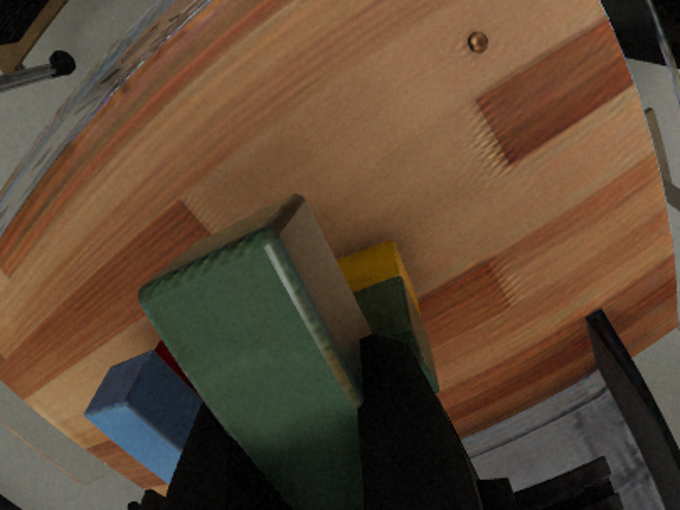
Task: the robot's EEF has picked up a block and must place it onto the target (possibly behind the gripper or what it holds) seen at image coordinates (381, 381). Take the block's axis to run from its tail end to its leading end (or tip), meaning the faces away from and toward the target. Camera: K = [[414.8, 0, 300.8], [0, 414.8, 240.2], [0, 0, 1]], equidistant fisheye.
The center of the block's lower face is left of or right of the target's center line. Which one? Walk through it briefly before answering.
Leading end at (328, 370), target at (381, 381)
Gap along the axis ≈ 8.6 mm
Pushed straight on, it lands at (329, 347)
Its miss has a component of 51.6 px left
Scale that way ≈ 3.57 px/mm
Offset = 51.6 / 3.57 = 14.5 mm
Answer: left
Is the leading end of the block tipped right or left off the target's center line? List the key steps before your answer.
Leading end at (328, 370)
20 mm back along its center line: (317, 422)
If it were straight, that would be at (324, 433)
The difference has a component of 6.3 px left
At about 4.6 px/mm, that's 6.3 / 4.6 = 1.4 mm
Its tail end leans asin(1.4 / 20) = 4° that way, so its leading end points right
Answer: right
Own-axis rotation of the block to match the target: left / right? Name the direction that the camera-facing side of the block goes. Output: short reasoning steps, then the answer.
Across its leading end, its midline runs from (277, 385) to (383, 351)
Matched to the target, that would run from (279, 387) to (382, 349)
So it's rolled about 3° right
Answer: left
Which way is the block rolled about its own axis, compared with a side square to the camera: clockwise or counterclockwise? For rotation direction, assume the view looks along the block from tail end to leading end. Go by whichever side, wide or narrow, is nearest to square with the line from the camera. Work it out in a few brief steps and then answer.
Across its leading end, its midline runs from (277, 385) to (383, 351)
Square to the camera, that would run from (271, 358) to (386, 380)
So it's rolled about 35° counterclockwise
Answer: counterclockwise
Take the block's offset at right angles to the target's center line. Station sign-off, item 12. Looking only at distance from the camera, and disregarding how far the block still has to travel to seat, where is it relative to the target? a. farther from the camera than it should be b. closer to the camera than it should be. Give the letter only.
b
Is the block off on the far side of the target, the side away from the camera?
No
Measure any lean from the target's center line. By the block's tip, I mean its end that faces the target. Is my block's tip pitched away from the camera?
Yes.
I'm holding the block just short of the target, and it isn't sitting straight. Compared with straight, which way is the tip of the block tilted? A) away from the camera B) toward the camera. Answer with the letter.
A
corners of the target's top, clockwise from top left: (312, 366), (409, 328), (445, 392), (358, 422)
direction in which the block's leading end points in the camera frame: [0.17, -0.30, 0.94]
